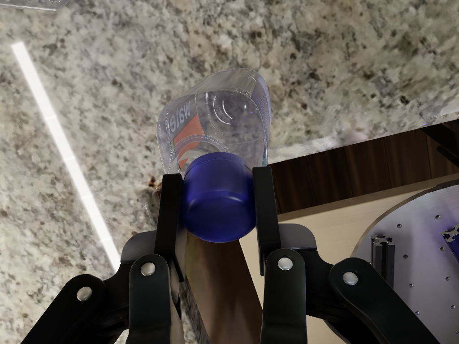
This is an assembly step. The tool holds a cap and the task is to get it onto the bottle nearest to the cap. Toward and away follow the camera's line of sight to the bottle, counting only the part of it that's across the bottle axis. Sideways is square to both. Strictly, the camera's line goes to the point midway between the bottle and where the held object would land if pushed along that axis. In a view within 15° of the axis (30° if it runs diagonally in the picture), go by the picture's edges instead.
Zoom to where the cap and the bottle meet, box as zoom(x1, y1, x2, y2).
zoom(130, 80, 310, 260)
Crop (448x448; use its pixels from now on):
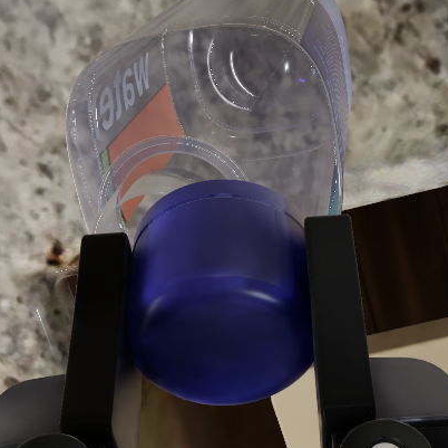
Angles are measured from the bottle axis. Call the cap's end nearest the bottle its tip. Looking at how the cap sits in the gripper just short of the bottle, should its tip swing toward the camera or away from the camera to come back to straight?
Its tip should swing 15° away from the camera.
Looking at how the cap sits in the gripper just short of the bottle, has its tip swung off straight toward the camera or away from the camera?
Its tip has swung 15° toward the camera.
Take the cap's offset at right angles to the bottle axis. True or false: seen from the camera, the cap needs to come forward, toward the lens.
False
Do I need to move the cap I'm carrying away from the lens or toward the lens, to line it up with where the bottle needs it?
I need to move it away from the lens.
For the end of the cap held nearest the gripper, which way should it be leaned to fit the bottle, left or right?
left
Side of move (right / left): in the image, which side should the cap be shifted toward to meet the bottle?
Left
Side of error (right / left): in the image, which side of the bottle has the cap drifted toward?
Right
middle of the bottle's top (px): (157, 249)
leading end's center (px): (223, 249)
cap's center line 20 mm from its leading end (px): (224, 336)
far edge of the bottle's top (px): (132, 304)
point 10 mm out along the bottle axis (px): (145, 271)
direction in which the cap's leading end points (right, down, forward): [-0.02, -0.66, 0.75]
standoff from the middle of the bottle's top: 11.1 mm
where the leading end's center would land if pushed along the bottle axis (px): (232, 225)
